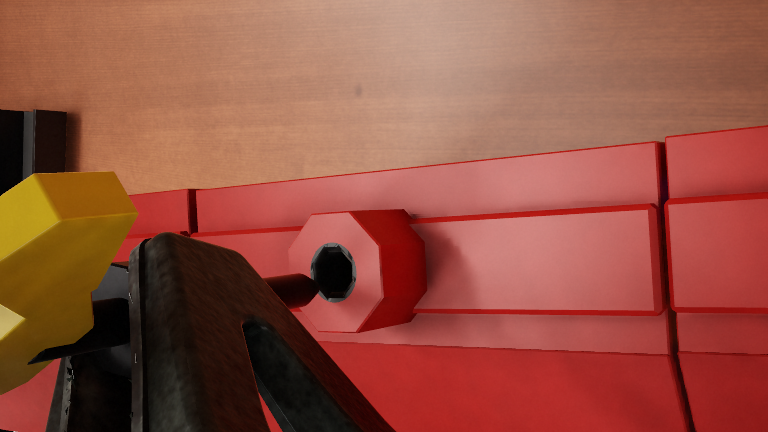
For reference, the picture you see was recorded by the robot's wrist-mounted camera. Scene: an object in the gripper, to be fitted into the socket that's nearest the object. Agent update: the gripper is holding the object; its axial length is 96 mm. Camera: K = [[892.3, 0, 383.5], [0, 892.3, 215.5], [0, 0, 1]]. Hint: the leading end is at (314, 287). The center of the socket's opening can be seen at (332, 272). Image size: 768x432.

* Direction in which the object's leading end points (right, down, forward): [0.38, 0.00, 0.92]
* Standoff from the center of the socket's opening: 1.9 mm
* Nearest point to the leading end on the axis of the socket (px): (326, 273)
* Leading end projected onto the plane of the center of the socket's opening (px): (321, 286)
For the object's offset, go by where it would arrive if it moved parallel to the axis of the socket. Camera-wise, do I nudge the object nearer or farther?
nearer
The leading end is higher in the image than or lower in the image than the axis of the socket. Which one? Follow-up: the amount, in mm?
2.3 mm lower
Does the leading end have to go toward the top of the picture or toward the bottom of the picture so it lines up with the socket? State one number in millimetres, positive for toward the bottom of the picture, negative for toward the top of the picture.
-2.3
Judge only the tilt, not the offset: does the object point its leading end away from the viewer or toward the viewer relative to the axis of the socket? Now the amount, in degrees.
14° away
